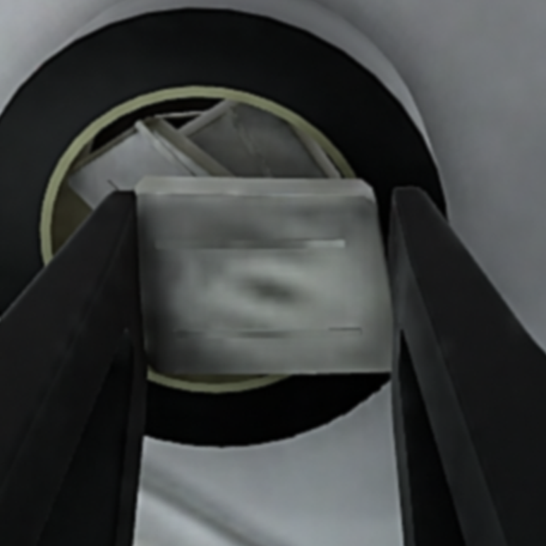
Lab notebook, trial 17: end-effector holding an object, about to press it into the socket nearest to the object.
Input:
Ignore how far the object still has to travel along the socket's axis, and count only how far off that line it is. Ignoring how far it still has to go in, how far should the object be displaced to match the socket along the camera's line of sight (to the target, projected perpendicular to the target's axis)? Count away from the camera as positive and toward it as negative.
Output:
+1.7 mm
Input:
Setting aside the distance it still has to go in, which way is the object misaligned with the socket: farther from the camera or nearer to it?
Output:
Nearer
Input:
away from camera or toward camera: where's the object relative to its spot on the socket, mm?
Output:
toward camera, 1.7 mm
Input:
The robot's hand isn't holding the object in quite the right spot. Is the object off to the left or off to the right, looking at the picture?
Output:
It's off to the right.
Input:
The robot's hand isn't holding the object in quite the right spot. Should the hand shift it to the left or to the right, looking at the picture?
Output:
It should shift it to the left.
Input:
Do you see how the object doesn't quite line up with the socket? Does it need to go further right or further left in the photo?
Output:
It needs to go further left.
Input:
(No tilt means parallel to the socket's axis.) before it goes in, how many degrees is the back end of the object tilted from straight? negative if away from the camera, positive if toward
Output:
+8.2°
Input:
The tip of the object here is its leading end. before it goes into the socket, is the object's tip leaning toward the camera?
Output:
no
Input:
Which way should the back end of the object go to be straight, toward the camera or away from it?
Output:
Away from the camera, by 8.2°.
